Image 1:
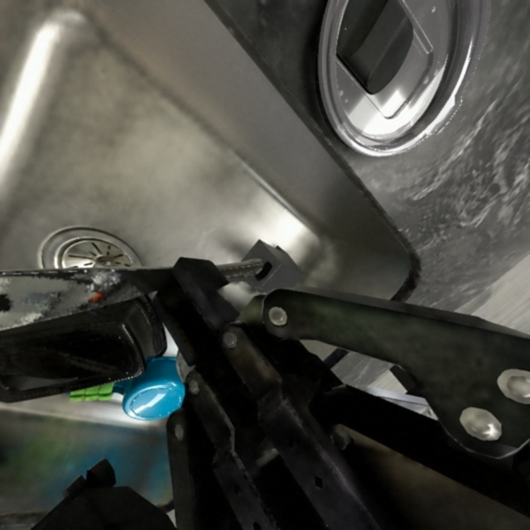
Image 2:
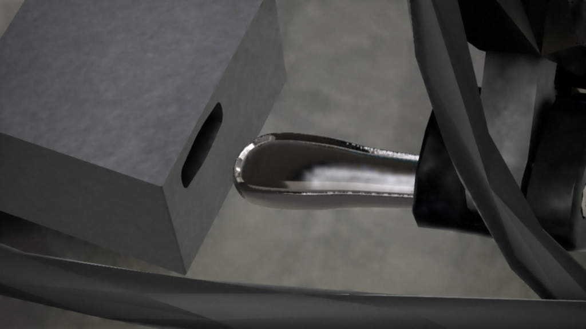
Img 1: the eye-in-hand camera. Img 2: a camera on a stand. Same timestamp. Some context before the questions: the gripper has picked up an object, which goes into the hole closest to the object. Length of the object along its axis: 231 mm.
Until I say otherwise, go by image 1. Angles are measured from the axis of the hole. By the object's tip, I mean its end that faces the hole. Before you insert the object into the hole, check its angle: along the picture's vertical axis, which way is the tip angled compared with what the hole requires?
Up
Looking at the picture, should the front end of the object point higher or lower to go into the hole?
lower
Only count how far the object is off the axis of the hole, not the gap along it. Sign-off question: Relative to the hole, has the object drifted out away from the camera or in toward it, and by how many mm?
In toward the camera, 2 mm
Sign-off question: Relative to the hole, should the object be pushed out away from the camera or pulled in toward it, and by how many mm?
Out away from the camera, 2 mm
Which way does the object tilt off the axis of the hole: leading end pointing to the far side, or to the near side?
far side
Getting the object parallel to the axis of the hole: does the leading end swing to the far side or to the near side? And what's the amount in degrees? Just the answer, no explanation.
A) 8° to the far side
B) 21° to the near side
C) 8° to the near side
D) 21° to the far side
B
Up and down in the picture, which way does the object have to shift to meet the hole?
Down
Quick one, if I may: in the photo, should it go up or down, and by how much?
Down, 2 mm
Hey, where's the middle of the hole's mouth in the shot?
[263, 271]
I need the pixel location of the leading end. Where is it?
[258, 267]
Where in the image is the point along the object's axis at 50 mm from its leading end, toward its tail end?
[237, 269]
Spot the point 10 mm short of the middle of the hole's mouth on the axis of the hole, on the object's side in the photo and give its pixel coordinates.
[258, 269]
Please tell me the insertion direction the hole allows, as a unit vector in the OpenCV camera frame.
[0.56, 0.24, 0.79]
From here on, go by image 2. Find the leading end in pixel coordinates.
[240, 166]
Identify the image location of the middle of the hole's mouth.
[202, 145]
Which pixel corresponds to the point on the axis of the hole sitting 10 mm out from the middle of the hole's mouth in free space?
[237, 156]
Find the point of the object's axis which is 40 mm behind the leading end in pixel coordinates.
[372, 178]
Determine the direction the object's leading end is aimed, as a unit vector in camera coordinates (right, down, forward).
[-0.81, -0.07, 0.58]
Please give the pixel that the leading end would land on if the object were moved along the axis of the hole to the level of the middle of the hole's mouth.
[197, 152]
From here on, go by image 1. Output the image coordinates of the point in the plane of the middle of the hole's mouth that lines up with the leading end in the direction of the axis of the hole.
[265, 269]
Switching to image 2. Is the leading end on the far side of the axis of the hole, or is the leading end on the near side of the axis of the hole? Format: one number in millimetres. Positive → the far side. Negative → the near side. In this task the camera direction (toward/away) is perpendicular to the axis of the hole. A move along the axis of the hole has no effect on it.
-2
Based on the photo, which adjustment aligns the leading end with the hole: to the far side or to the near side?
far side
